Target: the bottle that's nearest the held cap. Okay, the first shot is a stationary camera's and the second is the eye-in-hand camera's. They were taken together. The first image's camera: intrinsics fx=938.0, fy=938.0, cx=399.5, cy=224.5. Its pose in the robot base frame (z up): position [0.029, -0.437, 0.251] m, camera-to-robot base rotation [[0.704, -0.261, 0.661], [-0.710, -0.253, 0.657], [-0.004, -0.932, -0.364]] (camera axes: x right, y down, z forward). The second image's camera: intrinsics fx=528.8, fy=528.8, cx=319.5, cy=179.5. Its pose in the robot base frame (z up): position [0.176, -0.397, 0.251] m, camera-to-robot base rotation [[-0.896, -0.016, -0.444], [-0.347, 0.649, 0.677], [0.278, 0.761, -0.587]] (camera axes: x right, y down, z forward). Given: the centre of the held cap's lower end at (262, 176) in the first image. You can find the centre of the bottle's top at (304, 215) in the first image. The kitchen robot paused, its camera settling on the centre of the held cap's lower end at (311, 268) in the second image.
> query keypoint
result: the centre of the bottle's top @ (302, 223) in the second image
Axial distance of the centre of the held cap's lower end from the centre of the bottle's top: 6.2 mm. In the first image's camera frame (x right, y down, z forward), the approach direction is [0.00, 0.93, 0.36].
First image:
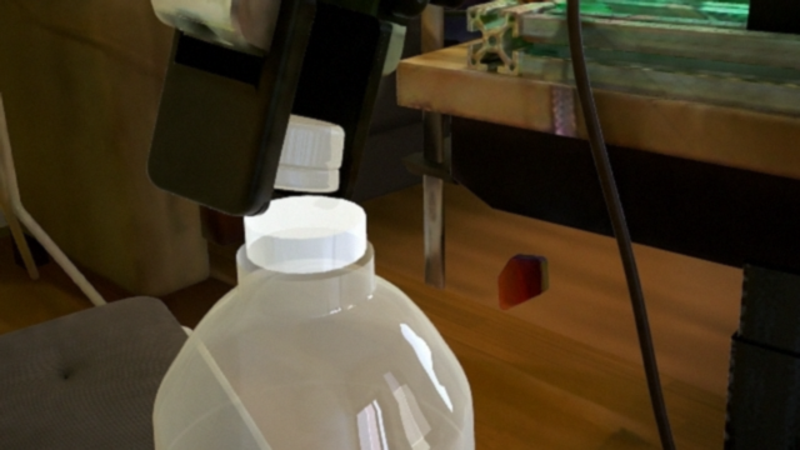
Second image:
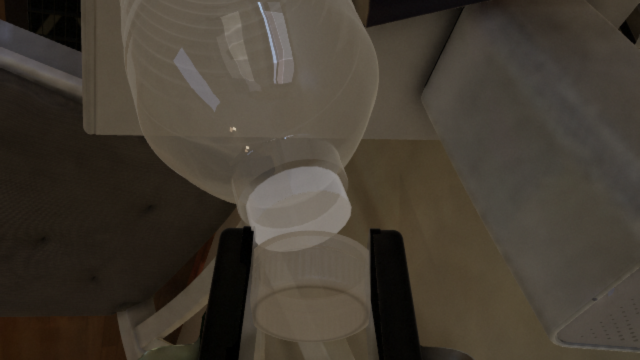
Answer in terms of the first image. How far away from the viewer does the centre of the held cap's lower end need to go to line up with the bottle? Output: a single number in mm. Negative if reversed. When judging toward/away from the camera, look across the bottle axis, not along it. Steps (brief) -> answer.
The first image: leading end at (262, 176), bottle at (304, 215)
The second image: leading end at (311, 268), bottle at (302, 223)
Let g be the gap along the axis, d the offset away from the first image's camera, and s the offset to the right in the first image
s ≈ -7.3 mm
In the first image it looks 7.4 mm out along the axis: 0.94 g + 0.35 d + 0.01 s = 7.4
In the second image it looks -1.2 mm across the axis (right is positive): -0.92 d - 0.39 s = -1.2
Solving: g = 6.3 mm, d = 4.4 mm
So: -4.4
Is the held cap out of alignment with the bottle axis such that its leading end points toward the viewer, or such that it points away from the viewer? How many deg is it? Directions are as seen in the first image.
toward, 12°
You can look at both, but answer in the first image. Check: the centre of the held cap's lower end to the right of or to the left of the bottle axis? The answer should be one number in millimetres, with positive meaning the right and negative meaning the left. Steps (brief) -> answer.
Leading end at (262, 176), bottle at (304, 215)
Gap along the axis ≈ 6.2 mm
Pushed straight on, it lands at (264, 209)
Its miss has a component of 40.6 px to the left
Scale that way ≈ 5.54 px/mm
Offset = 40.6 / 5.54 = 7.3 mm
So: -7.3
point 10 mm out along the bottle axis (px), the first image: (302, 162)
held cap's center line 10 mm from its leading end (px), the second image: (310, 309)
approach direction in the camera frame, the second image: [-0.28, -0.76, 0.59]
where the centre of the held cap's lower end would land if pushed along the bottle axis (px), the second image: (303, 244)
